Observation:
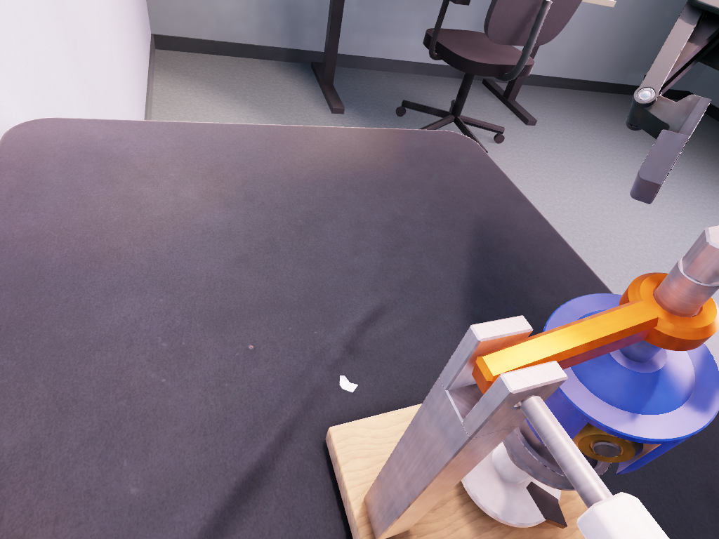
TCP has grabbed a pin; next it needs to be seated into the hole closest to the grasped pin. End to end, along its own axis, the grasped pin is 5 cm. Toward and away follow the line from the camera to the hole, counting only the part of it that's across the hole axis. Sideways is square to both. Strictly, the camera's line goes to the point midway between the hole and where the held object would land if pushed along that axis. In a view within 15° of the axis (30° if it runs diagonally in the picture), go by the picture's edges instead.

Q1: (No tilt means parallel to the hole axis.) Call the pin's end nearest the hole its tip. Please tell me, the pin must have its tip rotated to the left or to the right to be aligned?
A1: To the right.

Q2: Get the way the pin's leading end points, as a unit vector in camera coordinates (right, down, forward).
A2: [-0.27, -0.58, 0.77]

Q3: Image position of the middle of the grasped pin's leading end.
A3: (528, 400)

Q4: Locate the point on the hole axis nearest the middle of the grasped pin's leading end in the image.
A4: (527, 408)

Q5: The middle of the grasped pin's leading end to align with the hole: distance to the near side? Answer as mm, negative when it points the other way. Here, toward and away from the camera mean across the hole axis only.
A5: -6.7

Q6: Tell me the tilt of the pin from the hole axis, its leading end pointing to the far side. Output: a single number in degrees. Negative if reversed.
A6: 11

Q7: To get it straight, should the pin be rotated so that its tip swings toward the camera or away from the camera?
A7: Toward the camera

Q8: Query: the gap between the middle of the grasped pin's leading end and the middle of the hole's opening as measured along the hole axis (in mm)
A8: 1.8

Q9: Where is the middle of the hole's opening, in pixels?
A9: (524, 402)

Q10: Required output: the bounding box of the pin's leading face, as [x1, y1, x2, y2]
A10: [518, 393, 539, 407]

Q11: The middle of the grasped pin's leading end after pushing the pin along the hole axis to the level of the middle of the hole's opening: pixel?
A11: (525, 394)

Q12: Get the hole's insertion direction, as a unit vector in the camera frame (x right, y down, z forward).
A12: [-0.31, -0.71, 0.63]
